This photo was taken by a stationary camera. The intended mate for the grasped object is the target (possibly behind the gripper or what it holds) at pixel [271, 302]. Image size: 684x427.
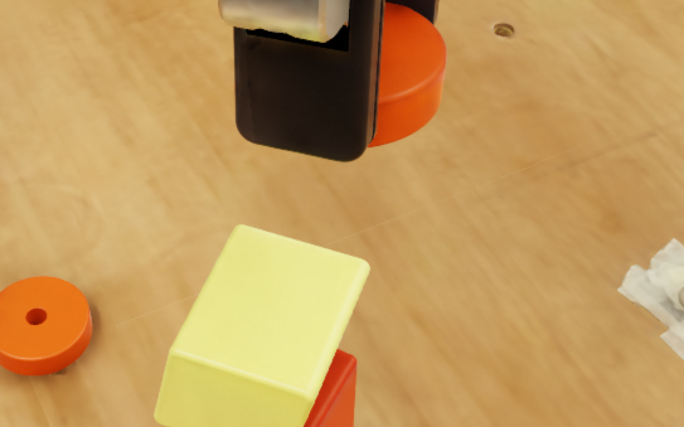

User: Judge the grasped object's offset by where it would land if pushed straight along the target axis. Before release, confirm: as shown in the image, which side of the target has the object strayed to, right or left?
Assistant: Right
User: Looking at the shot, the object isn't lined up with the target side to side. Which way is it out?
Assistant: Right
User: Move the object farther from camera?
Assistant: No
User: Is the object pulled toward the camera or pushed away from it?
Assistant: pushed
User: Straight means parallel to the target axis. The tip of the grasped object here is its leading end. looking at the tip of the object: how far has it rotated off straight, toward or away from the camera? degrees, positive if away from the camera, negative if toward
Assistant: -8°
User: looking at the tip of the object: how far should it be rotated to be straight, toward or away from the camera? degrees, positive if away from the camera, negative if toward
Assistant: +8°
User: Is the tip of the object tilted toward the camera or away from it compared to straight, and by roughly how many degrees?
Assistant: Toward the camera, 8°
